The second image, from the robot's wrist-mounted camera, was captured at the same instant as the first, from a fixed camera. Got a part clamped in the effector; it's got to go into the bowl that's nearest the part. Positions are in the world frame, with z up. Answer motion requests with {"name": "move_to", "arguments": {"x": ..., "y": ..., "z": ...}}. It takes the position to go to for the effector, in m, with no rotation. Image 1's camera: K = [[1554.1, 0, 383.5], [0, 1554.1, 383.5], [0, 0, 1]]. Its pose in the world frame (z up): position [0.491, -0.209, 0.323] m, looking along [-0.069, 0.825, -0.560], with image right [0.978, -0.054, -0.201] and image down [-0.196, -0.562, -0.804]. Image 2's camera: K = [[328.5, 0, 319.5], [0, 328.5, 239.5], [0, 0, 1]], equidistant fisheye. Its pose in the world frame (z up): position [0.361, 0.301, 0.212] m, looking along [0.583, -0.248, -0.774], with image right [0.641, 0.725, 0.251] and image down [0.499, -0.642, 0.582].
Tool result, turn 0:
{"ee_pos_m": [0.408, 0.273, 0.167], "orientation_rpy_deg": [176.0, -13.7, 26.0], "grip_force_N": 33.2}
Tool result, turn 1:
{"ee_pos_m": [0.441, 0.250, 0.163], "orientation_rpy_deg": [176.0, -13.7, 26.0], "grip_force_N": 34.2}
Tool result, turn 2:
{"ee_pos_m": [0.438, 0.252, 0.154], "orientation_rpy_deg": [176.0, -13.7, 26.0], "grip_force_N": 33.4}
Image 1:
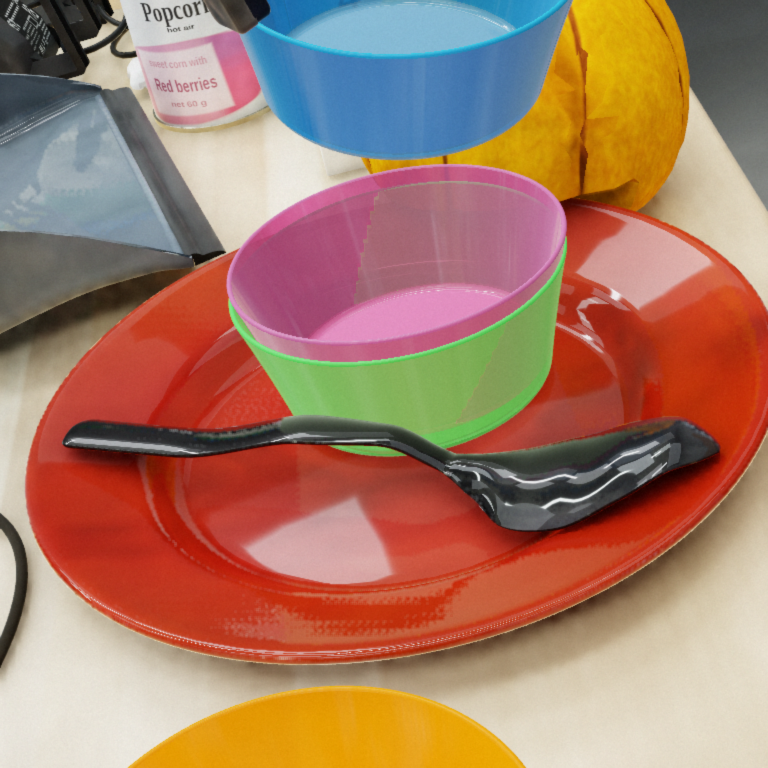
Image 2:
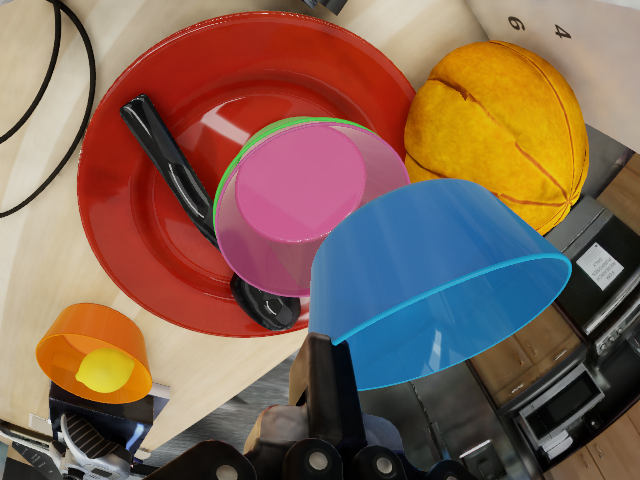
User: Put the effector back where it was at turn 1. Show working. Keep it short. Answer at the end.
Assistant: Now at [0.438, 0.252, 0.154]
Move by [0.003, -0.002, 0.009]
x: 0.438 + 0.003 = 0.441
y: 0.252 - 0.002 = 0.250
z: 0.154 + 0.009 = 0.163
So: {"name": "move_to", "arguments": {"x": 0.441, "y": 0.250, "z": 0.163}}
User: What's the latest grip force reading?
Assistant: 33.4 N
